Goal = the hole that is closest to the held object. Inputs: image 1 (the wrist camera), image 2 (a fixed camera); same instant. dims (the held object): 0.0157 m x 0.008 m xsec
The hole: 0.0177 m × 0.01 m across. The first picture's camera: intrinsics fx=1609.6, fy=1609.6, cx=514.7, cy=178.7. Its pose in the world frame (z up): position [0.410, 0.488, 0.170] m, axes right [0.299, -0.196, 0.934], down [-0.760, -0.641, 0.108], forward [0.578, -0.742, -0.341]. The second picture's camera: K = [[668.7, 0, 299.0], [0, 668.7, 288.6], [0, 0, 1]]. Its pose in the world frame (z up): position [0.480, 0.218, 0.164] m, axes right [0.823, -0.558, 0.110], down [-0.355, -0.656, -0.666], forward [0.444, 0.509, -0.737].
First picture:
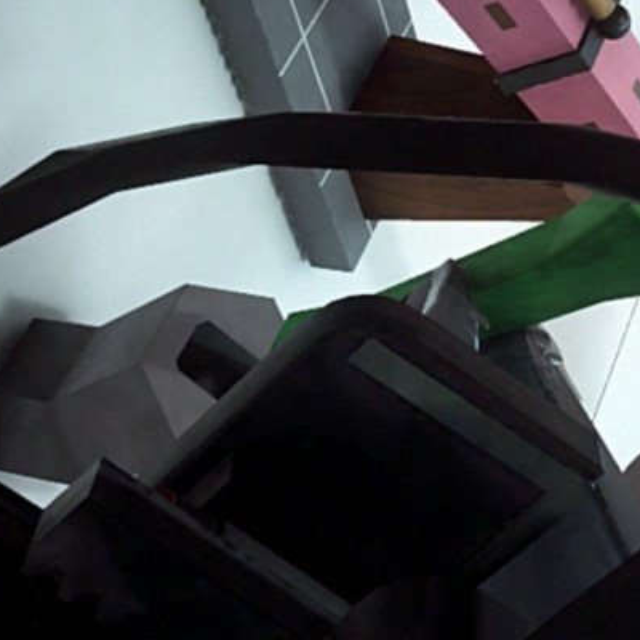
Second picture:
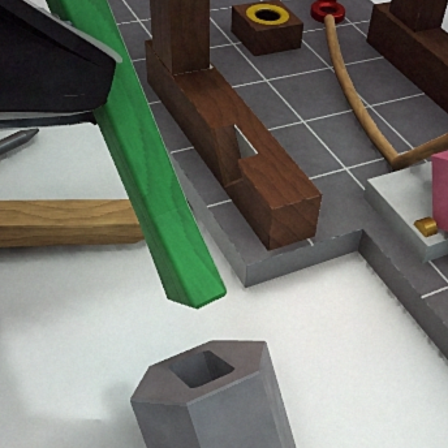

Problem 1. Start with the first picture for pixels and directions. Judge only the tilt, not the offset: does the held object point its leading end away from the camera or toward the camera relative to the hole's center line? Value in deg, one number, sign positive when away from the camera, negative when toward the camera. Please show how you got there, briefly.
Leading end at (318, 359)
50 mm back along its center line: (506, 287)
If it were straight, that would be at (530, 277)
The difference has a component of 25.2 px toward the camera
At about 5.67 px/mm, that's 25.2 / 5.67 = 4.4 mm
Its rear end leans asin(4.4 / 50) = 5° that way, so its leading end points away from the camera
So: 5

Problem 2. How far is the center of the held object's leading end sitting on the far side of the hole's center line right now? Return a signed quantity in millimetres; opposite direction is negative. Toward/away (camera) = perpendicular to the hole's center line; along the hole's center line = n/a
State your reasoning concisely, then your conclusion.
The first picture: leading end at (318, 359), hole at (230, 374)
The second picture: leading end at (198, 298), hole at (200, 368)
Let g be the gap along the axis, d the offset away from the first picture's camera, and s the offset downward in the first picture
s ≈ 2.8 mm
In the first picture it looks 12.9 mm out along the axis: 0.54 g + 0.84 d - 0.01 s = 12.9
In the second picture it looks 13.2 mm out along the axis: 0.93 g - 0.13 d - 0.34 s = 13.2
Solving: g = 15.9 mm, d = 5.1 mm
So: 5.1

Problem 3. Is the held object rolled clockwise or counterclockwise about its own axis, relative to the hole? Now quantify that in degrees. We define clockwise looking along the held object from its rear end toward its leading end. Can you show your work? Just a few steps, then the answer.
Across its leading end, its midline runs from (277, 330) to (358, 386)
Matched to the hole, that would run from (278, 328) to (356, 388)
So it's rolled about 3° counterclockwise
So: Counterclockwise, 3°

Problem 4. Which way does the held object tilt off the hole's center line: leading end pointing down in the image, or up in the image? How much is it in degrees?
0°

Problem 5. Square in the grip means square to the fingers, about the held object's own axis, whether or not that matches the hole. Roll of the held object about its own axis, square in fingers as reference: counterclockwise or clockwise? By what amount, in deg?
Counterclockwise, 1°
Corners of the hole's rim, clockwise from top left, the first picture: (202, 315), (286, 381), (258, 432), (172, 365)
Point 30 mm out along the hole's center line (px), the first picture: (338, 330)
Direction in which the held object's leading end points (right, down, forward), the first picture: [-0.58, 0.27, 0.77]
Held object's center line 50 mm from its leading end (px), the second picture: (95, 46)
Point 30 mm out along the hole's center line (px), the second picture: (157, 233)
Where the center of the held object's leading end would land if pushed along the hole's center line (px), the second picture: (220, 369)
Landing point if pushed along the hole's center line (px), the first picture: (262, 380)

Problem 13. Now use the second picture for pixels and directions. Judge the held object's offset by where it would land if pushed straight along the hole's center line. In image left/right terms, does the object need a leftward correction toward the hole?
Yes

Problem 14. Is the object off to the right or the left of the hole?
It's off to the right.
